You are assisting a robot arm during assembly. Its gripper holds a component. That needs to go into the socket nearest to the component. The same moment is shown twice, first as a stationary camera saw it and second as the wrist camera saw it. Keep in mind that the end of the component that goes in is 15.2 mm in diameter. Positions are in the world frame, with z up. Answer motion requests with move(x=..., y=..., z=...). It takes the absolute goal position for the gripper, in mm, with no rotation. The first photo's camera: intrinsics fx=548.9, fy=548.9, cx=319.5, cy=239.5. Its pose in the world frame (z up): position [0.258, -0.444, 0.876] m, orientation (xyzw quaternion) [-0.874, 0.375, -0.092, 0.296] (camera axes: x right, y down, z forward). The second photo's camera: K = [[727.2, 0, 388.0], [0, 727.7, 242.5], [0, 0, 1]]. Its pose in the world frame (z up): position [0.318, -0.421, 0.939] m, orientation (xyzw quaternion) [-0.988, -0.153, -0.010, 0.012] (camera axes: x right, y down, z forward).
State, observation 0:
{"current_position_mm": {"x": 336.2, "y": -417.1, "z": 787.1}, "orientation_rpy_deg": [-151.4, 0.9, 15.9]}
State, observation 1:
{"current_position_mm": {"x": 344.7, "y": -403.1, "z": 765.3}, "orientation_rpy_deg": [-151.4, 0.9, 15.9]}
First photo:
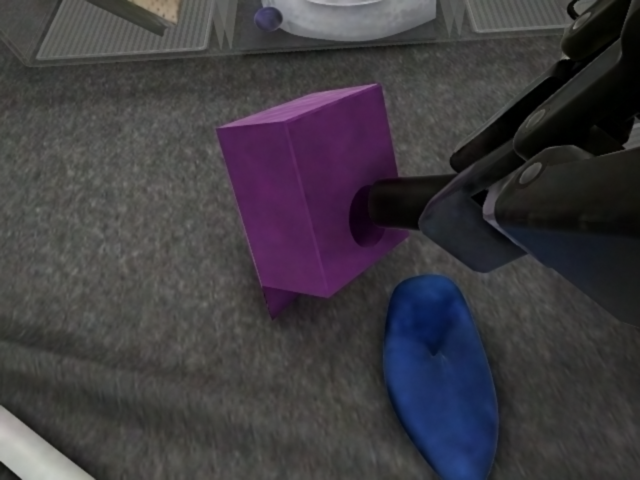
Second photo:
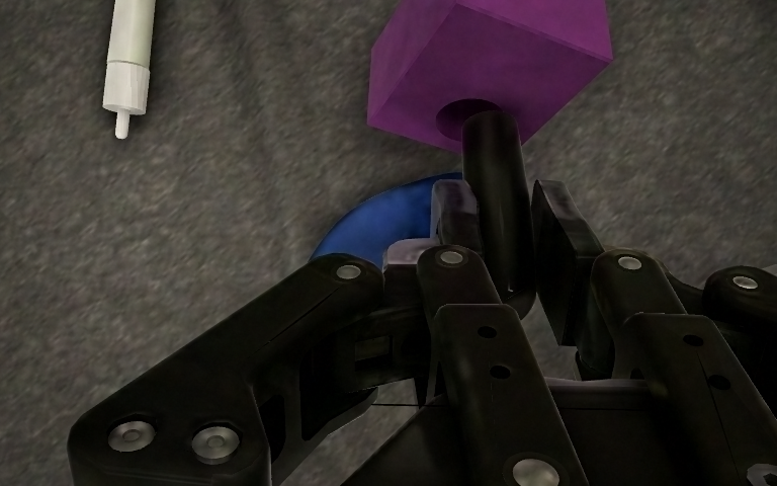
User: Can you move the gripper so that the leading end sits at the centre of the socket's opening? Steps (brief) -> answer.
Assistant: Now at {"x": 344.7, "y": -403.1, "z": 765.3}
Move by {"x": -4.8, "y": 0.3, "z": -2.0}
x: 344.7 - 4.8 = 339.9
y: -403.1 + 0.3 = -402.8
z: 765.3 - 2.0 = 763.3
Answer: move(x=339.9, y=-402.8, z=763.3)

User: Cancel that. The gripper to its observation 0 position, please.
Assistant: move(x=336.2, y=-417.1, z=787.1)
